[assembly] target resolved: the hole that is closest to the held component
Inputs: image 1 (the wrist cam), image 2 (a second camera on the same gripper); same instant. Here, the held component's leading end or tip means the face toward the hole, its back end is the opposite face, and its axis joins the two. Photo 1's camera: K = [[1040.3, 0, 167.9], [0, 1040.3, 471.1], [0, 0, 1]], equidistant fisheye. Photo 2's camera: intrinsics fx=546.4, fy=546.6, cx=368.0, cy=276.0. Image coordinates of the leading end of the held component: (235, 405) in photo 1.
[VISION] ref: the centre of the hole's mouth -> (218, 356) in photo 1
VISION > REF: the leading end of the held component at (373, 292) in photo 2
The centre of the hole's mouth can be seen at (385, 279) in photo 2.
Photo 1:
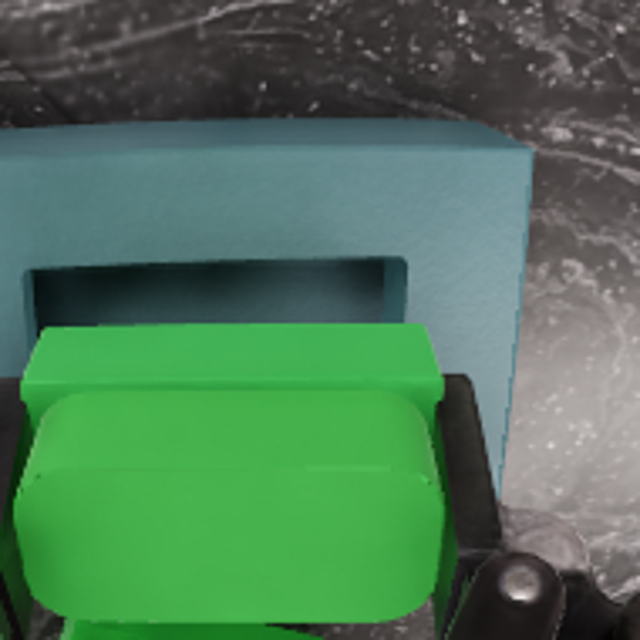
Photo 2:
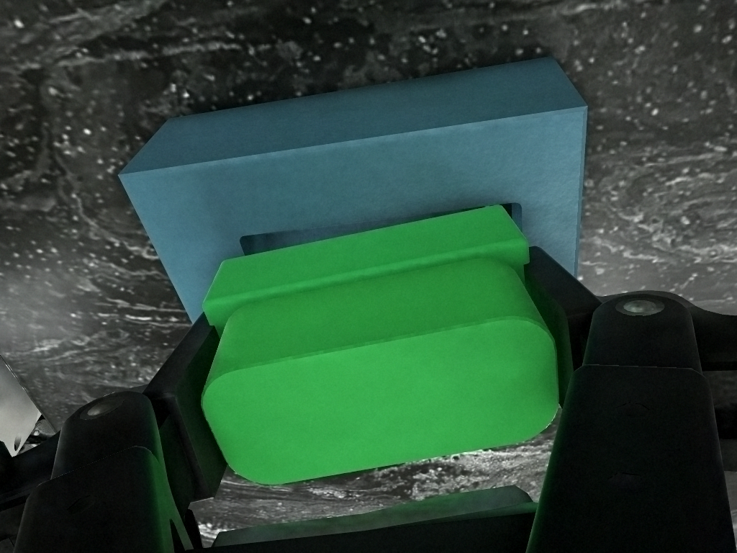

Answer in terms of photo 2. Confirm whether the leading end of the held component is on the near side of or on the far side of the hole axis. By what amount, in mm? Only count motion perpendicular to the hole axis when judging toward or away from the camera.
Near side, 4 mm
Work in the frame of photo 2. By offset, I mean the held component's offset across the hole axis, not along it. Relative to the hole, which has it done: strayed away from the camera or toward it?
toward
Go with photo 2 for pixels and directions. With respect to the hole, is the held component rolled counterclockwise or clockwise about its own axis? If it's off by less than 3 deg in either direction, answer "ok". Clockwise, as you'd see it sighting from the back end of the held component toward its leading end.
ok
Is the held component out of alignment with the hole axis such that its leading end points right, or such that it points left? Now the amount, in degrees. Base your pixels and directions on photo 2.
Left, 5 deg
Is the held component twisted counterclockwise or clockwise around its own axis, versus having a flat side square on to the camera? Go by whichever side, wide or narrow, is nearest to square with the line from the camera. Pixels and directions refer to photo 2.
Counterclockwise
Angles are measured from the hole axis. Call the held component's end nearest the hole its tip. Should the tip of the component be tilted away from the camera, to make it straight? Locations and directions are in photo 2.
No
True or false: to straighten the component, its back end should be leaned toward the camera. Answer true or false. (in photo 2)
false
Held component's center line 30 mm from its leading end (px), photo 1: (230, 513)
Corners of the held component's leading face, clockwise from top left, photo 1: (40, 326), (427, 322), (414, 480), (61, 481)
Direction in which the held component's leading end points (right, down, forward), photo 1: [0.08, -0.57, 0.82]
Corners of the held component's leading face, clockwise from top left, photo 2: (219, 260), (503, 202), (514, 322), (261, 369)
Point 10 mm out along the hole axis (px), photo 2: (384, 305)
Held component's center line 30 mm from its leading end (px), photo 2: (380, 376)
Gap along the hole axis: 11 mm
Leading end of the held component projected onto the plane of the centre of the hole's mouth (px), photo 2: (375, 264)
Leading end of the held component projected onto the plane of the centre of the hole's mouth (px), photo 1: (229, 381)
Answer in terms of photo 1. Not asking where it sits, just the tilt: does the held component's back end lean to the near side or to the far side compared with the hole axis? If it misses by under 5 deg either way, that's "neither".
Far side
